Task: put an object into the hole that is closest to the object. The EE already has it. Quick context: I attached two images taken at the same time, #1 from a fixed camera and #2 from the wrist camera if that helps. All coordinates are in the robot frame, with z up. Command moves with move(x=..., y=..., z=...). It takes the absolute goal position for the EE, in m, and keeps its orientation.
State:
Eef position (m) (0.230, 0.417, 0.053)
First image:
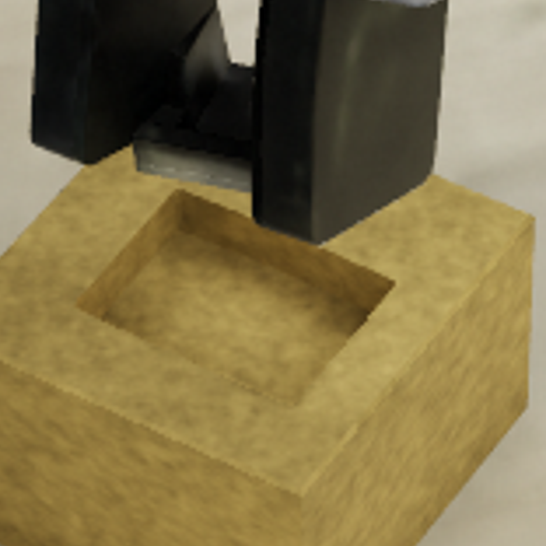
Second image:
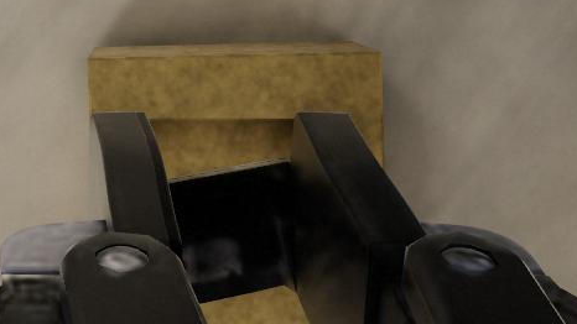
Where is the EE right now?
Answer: (0.230, 0.417, 0.053)
